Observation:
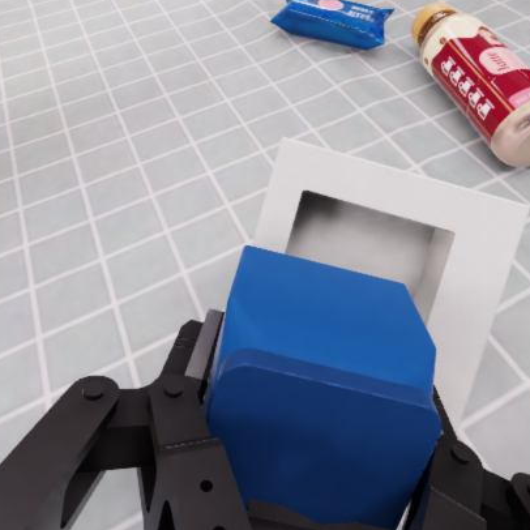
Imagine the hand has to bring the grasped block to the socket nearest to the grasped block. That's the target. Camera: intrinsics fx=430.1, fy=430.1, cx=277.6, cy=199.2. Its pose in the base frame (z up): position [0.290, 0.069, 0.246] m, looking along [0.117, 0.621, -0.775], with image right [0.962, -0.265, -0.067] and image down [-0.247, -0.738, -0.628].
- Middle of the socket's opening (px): (356, 285)
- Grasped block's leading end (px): (304, 333)
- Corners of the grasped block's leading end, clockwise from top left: (244, 243), (406, 283), (357, 413), (211, 378)
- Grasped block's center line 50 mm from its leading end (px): (306, 439)
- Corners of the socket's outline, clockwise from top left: (302, 188), (456, 232), (409, 380), (260, 337)
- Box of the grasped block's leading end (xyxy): [211, 243, 406, 413]
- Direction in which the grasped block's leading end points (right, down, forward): [0.04, -0.30, 0.95]
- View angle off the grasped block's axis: 34°
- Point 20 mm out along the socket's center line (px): (364, 299)
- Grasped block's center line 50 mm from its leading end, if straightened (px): (308, 401)
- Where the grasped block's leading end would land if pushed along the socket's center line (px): (303, 323)
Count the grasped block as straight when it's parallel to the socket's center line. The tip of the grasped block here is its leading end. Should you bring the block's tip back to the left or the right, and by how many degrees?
The left, 4°
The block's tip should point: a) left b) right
a
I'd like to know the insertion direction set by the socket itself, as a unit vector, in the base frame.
[0.17, 0.66, -0.74]
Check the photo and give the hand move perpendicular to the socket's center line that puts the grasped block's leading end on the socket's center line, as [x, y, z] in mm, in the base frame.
[24.9, 5.0, 10.1]
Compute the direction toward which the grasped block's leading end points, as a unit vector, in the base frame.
[0.23, 0.80, -0.56]
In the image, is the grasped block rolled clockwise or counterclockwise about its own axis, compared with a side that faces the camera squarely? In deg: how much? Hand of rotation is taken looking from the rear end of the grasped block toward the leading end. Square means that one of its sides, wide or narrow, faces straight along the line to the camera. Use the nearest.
Clockwise, 16°
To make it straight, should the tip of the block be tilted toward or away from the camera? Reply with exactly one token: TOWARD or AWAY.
AWAY
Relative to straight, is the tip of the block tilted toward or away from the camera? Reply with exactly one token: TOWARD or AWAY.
TOWARD
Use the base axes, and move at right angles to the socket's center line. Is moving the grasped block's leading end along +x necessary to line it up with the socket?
Yes
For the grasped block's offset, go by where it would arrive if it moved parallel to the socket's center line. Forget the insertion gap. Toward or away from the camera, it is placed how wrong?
Too far away from the camera
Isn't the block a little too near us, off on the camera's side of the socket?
No
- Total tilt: 14°
